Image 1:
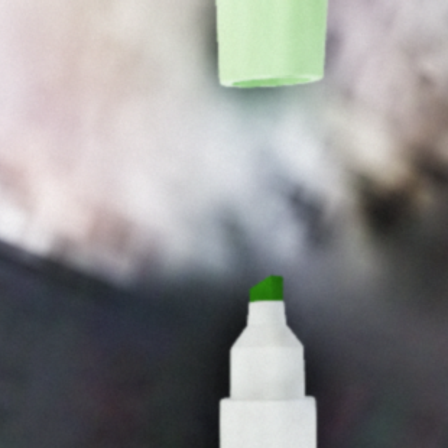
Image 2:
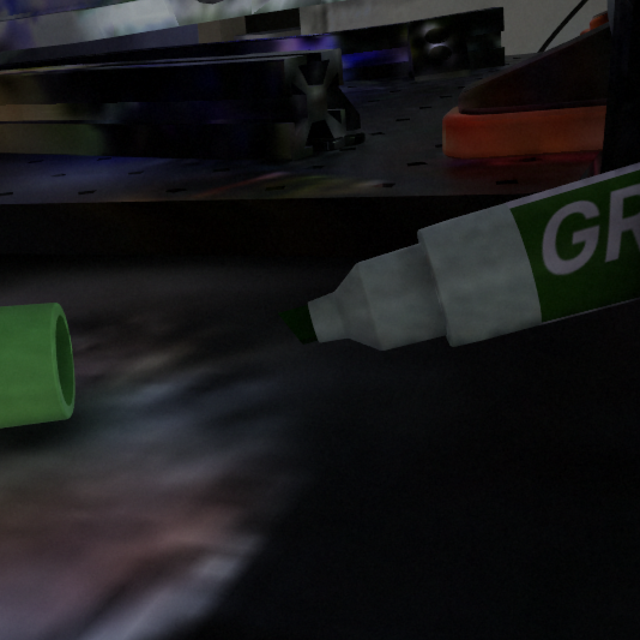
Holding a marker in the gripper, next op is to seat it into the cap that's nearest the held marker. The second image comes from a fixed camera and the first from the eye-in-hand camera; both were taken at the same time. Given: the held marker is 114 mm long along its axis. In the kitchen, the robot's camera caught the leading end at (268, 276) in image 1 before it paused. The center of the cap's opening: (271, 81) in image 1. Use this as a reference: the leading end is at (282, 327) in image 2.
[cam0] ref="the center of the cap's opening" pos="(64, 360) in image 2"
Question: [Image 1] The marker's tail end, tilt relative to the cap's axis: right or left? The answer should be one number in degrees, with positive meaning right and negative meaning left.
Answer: 1
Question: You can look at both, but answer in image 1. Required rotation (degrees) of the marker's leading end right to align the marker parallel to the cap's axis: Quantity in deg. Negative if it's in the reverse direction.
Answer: 1
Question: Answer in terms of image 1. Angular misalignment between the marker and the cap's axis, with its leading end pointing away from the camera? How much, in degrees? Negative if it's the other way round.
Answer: 13
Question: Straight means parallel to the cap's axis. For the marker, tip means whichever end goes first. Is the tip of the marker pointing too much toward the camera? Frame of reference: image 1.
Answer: No
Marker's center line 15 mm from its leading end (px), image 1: (269, 361)
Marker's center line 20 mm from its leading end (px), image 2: (421, 287)
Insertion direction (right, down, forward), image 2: [-0.99, 0.11, 0.09]
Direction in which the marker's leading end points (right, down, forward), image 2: [-0.94, 0.27, 0.22]
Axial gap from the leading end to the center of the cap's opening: 32.0 mm
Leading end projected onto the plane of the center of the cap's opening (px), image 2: (61, 350)
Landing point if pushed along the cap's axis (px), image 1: (270, 80)
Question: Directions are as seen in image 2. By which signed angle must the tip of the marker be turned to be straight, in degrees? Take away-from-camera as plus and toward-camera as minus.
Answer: -8°
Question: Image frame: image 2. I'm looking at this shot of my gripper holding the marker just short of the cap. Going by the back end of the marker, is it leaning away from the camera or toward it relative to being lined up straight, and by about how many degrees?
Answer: Toward the camera, 8°
